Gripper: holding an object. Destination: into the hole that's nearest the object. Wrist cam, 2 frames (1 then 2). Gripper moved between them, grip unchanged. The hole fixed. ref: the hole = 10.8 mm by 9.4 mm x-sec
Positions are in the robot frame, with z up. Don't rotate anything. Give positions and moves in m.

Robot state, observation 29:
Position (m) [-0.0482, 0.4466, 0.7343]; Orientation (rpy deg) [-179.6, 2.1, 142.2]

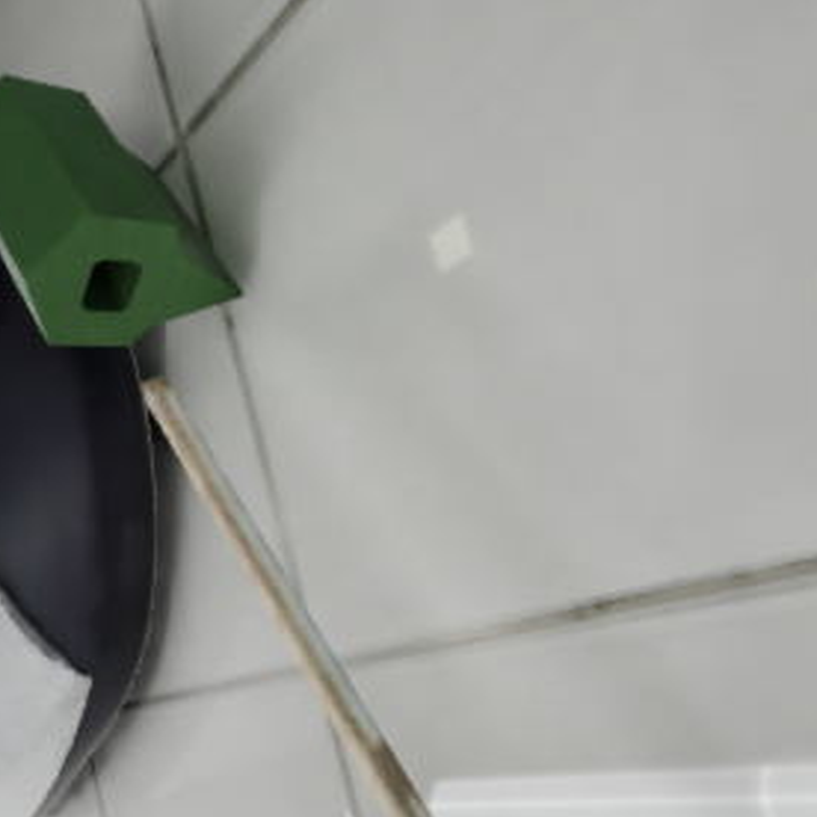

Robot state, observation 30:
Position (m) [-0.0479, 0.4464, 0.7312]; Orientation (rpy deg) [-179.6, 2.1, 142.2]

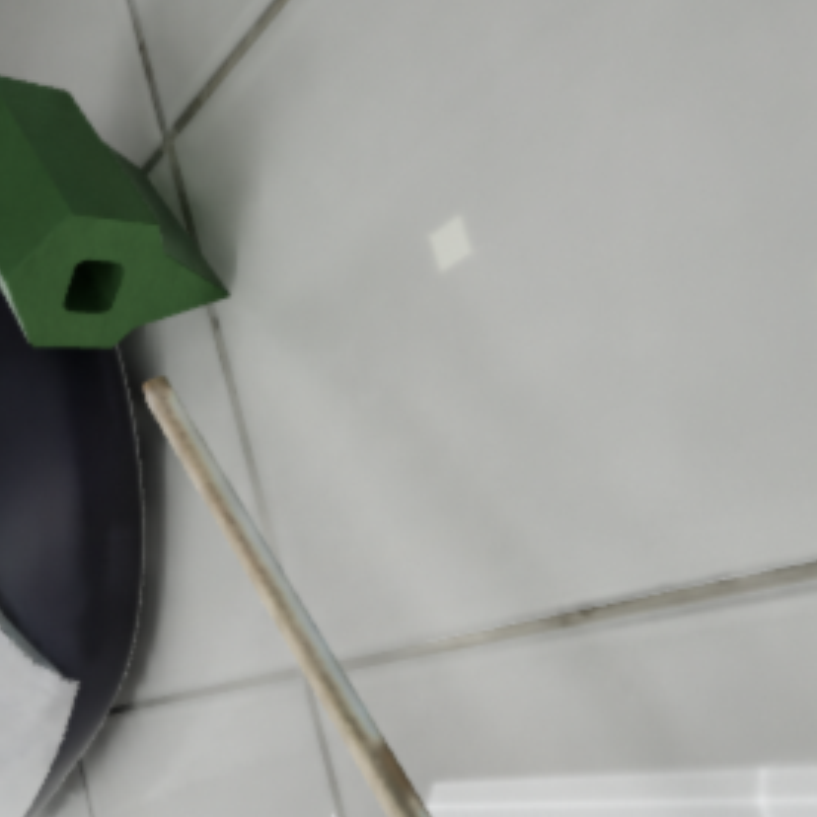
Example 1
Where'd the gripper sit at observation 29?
[-0.0482, 0.4466, 0.7343]
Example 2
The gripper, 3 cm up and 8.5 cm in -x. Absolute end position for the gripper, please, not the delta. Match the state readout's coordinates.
[-0.1329, 0.4464, 0.7612]
